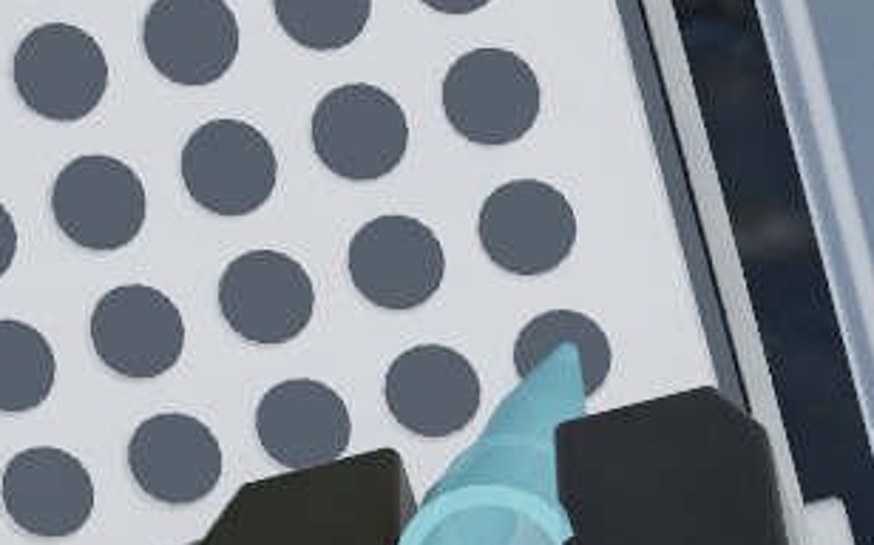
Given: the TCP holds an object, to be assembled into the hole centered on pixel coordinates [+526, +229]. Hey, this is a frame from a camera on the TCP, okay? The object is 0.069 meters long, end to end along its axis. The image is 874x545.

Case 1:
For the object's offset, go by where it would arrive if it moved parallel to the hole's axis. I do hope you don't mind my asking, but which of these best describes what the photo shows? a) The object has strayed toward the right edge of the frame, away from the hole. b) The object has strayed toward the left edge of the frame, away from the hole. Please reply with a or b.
a
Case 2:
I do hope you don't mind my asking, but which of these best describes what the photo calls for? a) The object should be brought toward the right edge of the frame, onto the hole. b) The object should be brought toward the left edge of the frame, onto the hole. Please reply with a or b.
b
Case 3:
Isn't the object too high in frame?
No
